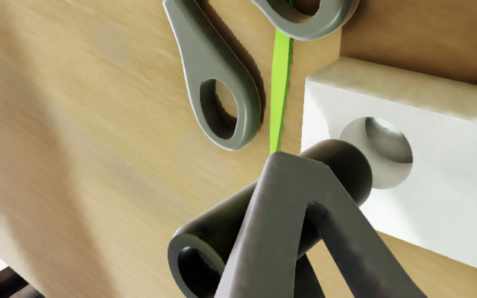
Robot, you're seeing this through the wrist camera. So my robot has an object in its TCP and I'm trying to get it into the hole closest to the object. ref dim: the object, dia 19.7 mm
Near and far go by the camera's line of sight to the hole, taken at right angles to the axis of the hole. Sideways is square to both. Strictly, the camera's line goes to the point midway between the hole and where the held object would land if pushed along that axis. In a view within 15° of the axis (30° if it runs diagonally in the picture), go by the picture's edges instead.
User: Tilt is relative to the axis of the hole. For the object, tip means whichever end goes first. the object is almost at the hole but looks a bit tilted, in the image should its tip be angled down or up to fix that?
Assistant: its tip should be angled up.
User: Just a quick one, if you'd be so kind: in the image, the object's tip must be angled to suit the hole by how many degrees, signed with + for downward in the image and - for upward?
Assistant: -4°
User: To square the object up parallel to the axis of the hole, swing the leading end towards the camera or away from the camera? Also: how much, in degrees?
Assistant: 1° away
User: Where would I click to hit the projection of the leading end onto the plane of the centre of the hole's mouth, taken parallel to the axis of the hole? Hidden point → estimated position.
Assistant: (359, 155)
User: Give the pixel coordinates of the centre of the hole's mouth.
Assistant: (374, 153)
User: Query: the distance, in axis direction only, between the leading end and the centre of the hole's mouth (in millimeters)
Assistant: 11
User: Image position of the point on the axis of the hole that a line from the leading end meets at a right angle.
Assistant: (356, 170)
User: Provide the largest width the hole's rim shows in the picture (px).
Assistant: 80
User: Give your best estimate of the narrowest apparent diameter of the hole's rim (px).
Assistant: 66
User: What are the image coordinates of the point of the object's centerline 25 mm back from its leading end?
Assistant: (286, 211)
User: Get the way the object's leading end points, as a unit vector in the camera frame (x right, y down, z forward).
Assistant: [0.64, -0.34, 0.69]
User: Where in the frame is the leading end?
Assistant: (341, 171)
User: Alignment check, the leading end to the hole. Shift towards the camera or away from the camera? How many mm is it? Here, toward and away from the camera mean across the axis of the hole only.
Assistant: 4 mm towards
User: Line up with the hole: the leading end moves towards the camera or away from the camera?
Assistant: Towards
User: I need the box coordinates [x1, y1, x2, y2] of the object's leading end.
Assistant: [310, 137, 375, 205]
